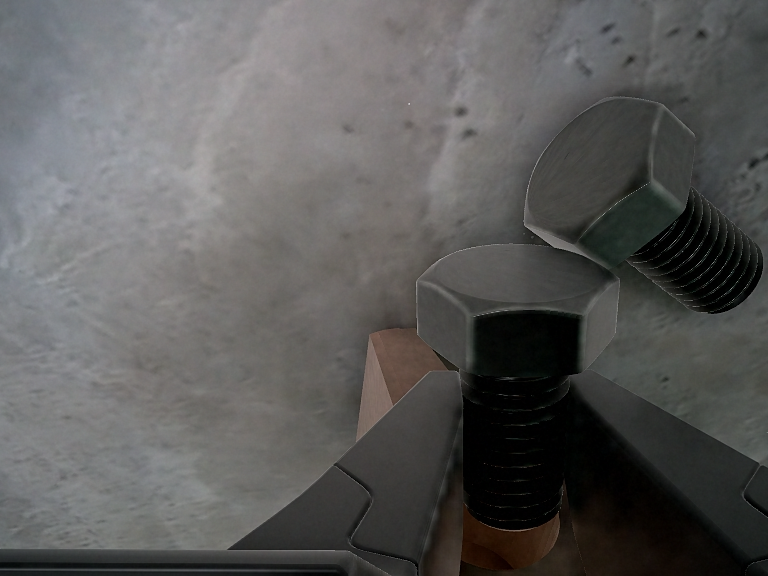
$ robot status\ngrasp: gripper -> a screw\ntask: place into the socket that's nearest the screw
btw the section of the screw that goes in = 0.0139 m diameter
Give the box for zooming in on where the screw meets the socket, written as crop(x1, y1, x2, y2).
crop(250, 126, 700, 576)
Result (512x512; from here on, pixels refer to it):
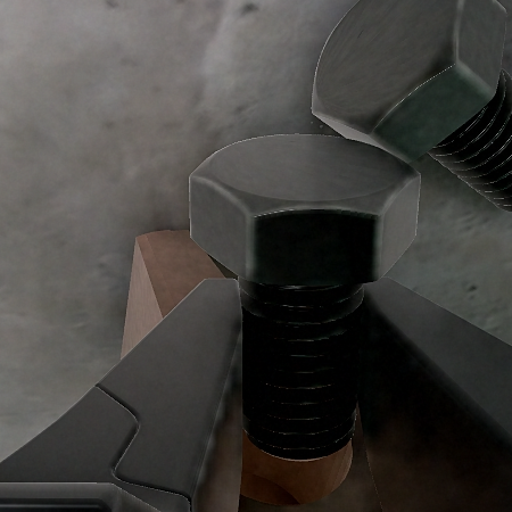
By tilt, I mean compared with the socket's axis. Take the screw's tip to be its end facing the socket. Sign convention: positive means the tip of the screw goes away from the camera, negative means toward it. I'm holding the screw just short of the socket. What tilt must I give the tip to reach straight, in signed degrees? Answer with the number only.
11
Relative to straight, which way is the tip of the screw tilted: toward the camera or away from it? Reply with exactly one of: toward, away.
toward
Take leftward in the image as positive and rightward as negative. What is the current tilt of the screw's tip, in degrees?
-12°
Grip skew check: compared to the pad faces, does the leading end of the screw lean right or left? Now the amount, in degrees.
0°
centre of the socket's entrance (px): [272, 435]
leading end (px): [297, 429]
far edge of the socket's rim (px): [289, 379]
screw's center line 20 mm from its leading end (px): [303, 280]
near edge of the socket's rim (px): [252, 499]
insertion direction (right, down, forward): [-0.11, 0.80, 0.58]
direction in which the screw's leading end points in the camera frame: [0.03, 0.93, 0.37]
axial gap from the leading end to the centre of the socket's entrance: 1.9 mm
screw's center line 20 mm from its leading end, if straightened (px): [335, 308]
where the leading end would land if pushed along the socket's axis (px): [294, 440]
